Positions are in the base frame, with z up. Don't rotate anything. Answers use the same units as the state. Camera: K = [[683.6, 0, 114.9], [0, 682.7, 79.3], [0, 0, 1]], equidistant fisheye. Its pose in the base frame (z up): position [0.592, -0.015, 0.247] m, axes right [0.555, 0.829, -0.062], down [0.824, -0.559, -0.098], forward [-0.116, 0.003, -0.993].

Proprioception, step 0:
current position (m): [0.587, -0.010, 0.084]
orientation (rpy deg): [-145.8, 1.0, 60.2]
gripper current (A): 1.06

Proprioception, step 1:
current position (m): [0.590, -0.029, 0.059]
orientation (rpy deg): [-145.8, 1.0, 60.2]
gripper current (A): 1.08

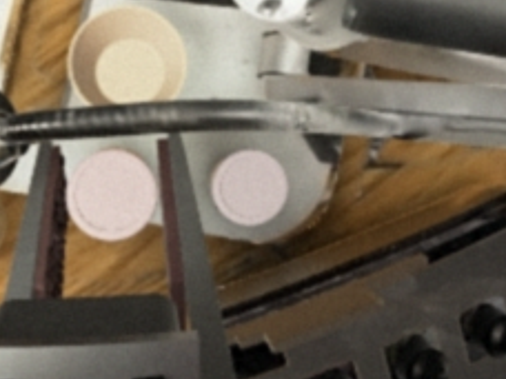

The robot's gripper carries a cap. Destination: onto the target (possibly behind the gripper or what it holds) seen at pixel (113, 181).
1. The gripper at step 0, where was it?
[0.587, -0.010, 0.084]
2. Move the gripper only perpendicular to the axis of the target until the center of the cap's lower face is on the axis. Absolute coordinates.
[0.587, -0.029, 0.059]
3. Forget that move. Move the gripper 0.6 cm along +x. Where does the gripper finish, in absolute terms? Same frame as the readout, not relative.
[0.596, -0.029, 0.059]
